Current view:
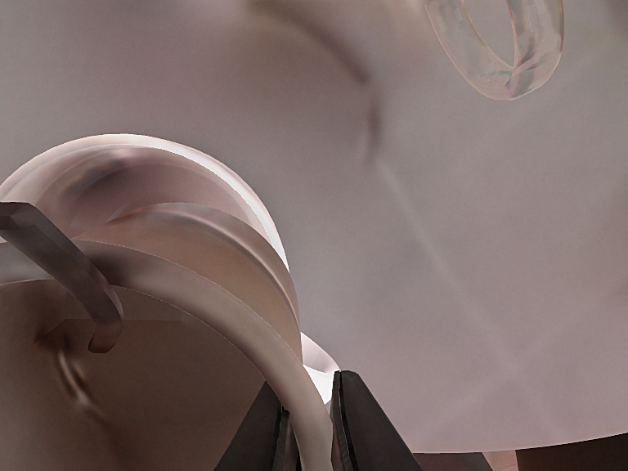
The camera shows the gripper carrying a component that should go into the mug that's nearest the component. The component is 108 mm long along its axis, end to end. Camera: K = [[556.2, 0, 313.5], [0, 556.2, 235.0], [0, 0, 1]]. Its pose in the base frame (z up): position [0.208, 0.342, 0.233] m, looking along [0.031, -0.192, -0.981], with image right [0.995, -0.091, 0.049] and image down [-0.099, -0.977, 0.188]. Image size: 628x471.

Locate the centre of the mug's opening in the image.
(129,298)

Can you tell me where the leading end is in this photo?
(182,318)

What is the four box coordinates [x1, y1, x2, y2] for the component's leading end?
[63, 202, 299, 424]

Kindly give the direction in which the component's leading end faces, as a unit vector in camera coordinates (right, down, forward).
[-0.03, -0.20, 0.98]

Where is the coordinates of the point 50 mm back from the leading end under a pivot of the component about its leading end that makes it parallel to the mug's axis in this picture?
(139,395)

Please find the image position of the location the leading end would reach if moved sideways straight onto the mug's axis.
(121,306)

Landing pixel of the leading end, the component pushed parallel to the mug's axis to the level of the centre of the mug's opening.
(186,309)

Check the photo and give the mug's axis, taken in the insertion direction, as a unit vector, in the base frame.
[0.00, 0.00, -1.00]

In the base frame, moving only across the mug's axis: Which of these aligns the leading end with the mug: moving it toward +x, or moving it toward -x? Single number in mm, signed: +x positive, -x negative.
-17.3

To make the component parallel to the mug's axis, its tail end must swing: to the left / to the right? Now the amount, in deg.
right, 1°

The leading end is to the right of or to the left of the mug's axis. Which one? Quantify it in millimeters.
right, 17.7 mm

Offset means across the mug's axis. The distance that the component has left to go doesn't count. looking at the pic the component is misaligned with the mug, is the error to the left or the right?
to the right

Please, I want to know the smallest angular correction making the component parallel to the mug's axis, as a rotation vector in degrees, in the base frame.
[-1, 1, 0]

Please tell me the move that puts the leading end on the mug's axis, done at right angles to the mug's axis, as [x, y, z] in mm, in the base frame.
[-17.3, 5.6, 0.0]

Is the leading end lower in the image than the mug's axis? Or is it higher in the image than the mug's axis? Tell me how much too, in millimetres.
lower, 4.0 mm

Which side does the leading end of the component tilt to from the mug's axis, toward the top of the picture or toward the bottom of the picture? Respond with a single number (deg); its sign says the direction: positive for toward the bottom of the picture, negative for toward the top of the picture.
-1

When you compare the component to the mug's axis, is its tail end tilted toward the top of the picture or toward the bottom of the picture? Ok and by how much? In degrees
down, 1°
